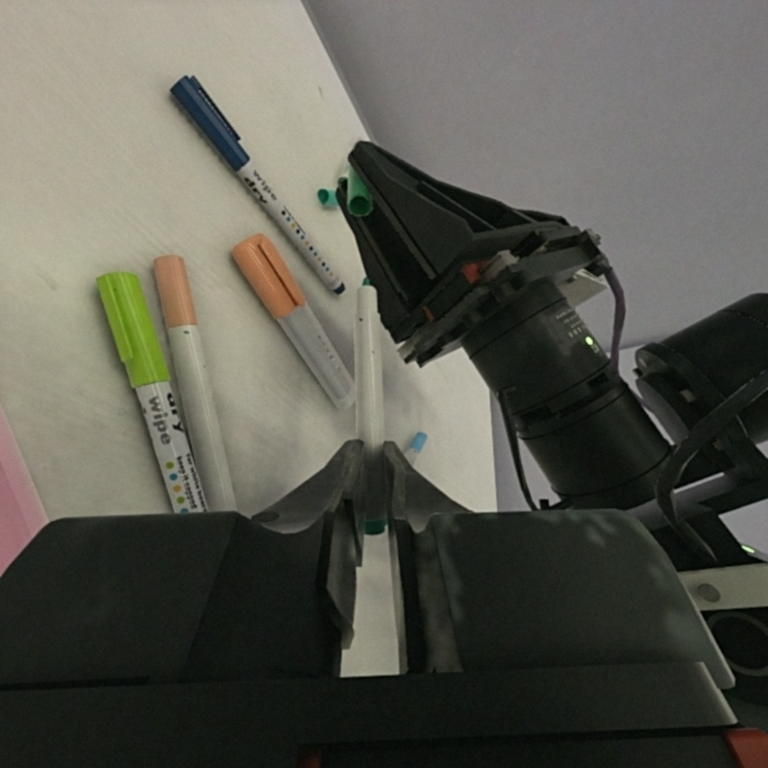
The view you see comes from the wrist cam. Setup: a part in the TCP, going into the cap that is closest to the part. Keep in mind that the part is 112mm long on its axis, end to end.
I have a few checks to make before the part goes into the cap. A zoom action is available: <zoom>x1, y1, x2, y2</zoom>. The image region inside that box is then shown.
<zoom>240, 140, 480, 380</zoom>
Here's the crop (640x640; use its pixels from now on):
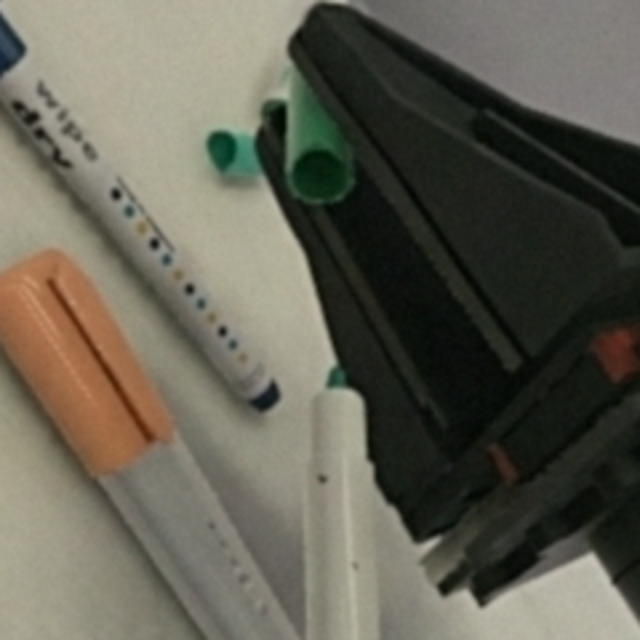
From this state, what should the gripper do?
Tilt the part's back end 15.8° toward the viewer, pivoting on its leading end. Move the part 0.0025 m to the left and 0.0109 m toward the viewer. Then guide it straight in.
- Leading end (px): [335, 366]
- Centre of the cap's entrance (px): [319, 176]
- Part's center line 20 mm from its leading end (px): [338, 475]
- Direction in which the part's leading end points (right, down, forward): [-0.04, -0.98, 0.18]
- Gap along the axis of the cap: 0.0350 m
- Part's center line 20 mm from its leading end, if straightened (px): [336, 458]
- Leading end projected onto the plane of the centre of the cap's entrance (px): [333, 228]
